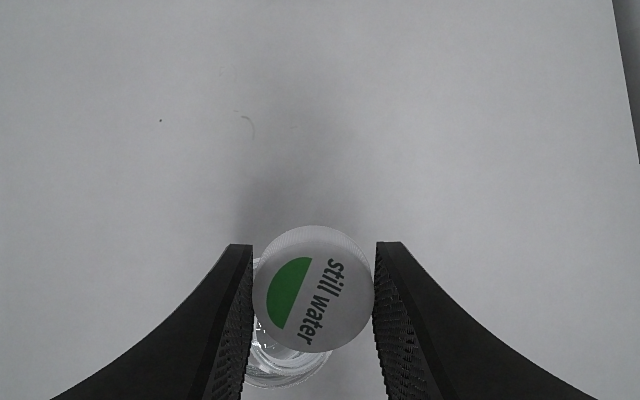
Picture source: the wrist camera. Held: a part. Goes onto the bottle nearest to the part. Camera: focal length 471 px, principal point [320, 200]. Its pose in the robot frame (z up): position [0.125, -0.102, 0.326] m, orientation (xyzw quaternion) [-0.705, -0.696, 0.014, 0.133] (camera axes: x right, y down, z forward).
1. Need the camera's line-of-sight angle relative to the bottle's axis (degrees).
7

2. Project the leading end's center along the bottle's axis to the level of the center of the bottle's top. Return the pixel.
[304, 282]

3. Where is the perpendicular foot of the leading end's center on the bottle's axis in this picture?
[299, 334]

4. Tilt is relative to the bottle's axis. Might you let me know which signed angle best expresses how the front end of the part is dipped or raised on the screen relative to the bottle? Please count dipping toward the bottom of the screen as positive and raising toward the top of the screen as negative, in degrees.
-27°

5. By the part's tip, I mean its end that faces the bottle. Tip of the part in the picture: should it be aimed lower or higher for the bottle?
lower

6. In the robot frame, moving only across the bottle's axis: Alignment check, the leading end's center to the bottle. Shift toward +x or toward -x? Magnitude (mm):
14.1 mm +x

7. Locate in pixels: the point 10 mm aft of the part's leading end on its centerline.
[313, 296]

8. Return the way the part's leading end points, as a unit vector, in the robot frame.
[-0.44, 0.16, -0.88]

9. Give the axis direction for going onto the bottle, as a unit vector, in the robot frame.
[0.00, 0.00, -1.00]

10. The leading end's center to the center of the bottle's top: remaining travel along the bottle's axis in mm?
Can't tell exactly from nearly end-on: roughly 14 to 30 mm. A look from the side would settle it.

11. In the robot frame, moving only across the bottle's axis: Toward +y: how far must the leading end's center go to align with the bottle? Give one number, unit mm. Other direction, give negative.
-4.1

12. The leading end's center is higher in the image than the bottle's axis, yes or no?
yes

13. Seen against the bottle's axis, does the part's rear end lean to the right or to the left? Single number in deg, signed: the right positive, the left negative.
-8

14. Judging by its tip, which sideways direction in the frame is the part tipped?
Right

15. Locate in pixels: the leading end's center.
[313, 280]

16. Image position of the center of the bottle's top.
[291, 329]
